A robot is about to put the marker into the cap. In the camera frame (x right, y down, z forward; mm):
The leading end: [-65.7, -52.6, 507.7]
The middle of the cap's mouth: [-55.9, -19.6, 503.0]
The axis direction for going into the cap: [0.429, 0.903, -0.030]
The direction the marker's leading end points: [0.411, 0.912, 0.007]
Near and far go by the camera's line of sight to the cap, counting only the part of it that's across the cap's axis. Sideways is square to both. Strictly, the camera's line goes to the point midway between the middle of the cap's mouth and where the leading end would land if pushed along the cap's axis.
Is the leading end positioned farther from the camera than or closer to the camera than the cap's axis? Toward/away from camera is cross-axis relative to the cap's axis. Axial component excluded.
Farther
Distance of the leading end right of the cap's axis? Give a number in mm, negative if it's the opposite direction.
5.6
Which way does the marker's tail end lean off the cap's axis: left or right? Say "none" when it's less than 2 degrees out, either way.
none
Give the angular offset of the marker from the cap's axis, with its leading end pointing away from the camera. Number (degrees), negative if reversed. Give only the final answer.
2
